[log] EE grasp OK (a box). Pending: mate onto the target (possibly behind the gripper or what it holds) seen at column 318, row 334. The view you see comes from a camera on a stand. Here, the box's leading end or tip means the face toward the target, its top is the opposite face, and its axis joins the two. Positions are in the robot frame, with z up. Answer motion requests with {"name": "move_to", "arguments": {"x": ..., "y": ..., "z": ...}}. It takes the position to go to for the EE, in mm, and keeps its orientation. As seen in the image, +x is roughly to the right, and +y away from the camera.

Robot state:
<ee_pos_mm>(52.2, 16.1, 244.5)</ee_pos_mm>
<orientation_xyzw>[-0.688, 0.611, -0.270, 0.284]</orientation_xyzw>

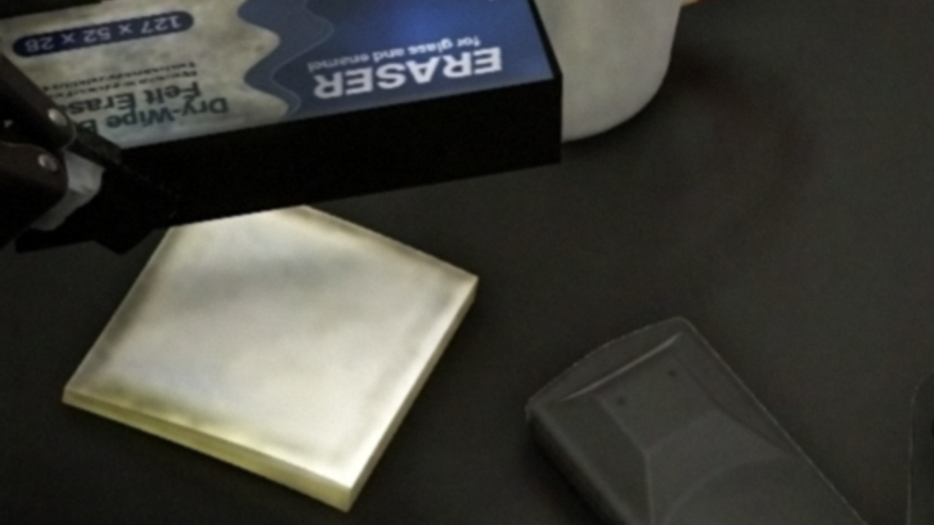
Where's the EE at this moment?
(52.2, 16.1, 244.5)
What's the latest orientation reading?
[-0.688, 0.611, -0.270, 0.284]
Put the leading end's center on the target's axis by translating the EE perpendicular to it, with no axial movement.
{"name": "move_to", "arguments": {"x": 65.5, "y": 9.3, "z": 244.5}}
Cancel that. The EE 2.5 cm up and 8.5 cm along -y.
{"name": "move_to", "arguments": {"x": 52.2, "y": -68.9, "z": 269.5}}
